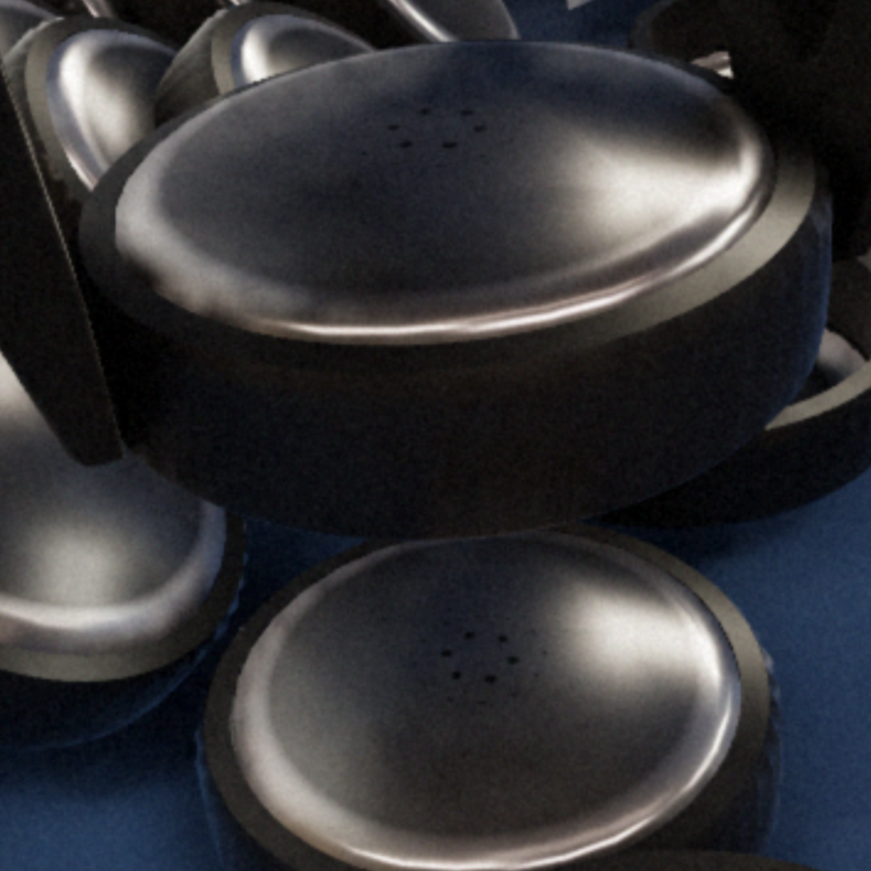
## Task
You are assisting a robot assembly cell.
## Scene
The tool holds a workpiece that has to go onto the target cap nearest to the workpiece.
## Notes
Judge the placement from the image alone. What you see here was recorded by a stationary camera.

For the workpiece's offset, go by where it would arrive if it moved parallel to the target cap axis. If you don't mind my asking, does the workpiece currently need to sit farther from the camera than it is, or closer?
farther

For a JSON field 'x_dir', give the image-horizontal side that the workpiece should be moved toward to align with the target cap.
left
